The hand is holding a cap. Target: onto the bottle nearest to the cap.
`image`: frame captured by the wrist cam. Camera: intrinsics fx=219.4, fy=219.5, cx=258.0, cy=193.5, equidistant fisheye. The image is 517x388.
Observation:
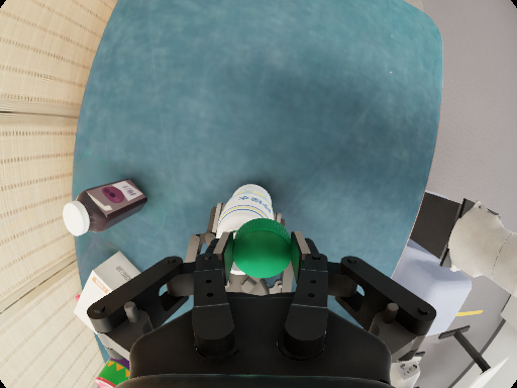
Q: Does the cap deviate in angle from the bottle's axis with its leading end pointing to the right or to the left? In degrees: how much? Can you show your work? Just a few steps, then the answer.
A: Leading end at [262, 243]
10 mm back along its center line: [262, 250]
If it were straight, that would be at [262, 249]
The difference has a component of 0.4 px to the right
At about 1.42 px/mm, that's 0.4 / 1.42 = 0.3 mm
Its rear end leans asin(0.3 / 10) = 2° that way, so its leading end points to the left
Answer: 2 degrees left

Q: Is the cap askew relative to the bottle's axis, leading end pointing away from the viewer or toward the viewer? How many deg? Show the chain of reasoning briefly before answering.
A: If it were straight, the cap would be seen about 24° from end-on
It's seen about 31° from end-on
Its rear end leans 31 - 24 = 7° away from the viewer, so its leading end points toward the viewer
Answer: 7 degrees toward

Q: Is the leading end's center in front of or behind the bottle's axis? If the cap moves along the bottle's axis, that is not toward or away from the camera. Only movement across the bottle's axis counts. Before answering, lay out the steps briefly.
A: Leading end at [262, 243], bottle at [238, 257]
Gap along the axis ≈ 10.8 mm
Pushed straight on, it lands at [262, 237]
Its miss has a component of 23.5 px toward the viewer
Scale that way ≈ 1.11 px/mm
Offset = 23.5 / 1.11 = 21.2 mm
Answer: in front

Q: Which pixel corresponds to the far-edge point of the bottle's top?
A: [236, 275]

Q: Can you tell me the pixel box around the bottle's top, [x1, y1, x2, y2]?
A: [217, 238, 259, 275]

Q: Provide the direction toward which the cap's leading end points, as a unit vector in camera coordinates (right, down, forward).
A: [0.02, -0.31, 0.95]

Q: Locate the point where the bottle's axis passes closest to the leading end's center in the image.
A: [236, 264]

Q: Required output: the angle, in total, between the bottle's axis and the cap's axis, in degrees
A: 7
